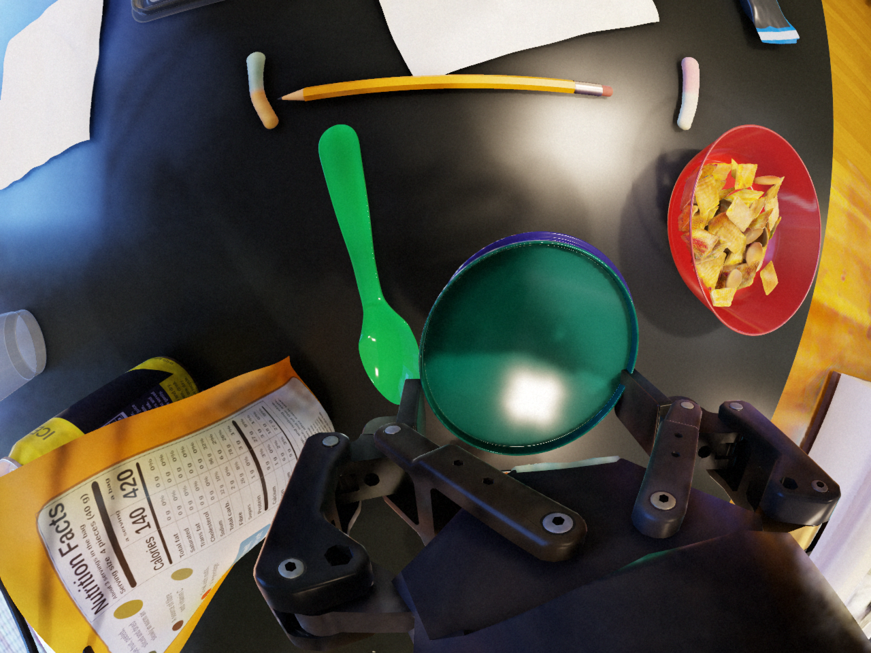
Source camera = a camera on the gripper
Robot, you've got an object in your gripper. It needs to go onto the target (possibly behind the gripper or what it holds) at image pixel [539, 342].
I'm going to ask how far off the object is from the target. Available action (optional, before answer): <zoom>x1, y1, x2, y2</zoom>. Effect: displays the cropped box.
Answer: <zoom>330, 70, 730, 470</zoom>
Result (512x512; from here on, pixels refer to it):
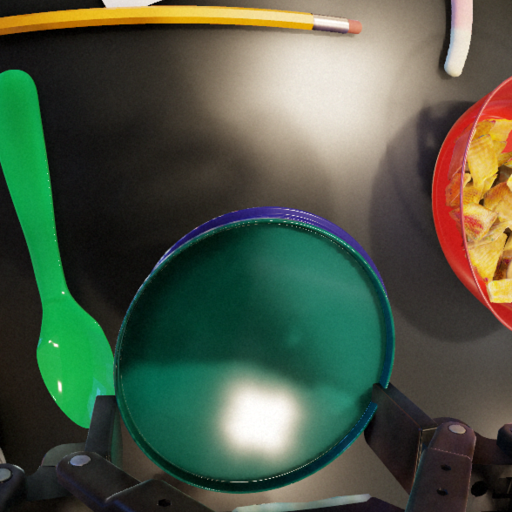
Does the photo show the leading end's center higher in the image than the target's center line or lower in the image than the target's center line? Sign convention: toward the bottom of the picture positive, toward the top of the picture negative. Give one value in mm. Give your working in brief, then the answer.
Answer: Leading end at [258, 361], target at [268, 349]
Gap along the axis ≈ 3.8 mm
Pushed straight on, it lands at [255, 357]
Its miss has a component of 8.5 px toward the bottom of the picture
Scale that way ≈ 3.01 px/mm
Offset = 8.5 / 3.01 = 2.8 mm
Answer: 2.8
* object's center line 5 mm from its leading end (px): [262, 367]
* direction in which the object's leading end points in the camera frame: [0.01, -0.28, 0.96]
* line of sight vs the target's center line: 23°
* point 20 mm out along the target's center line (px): [286, 370]
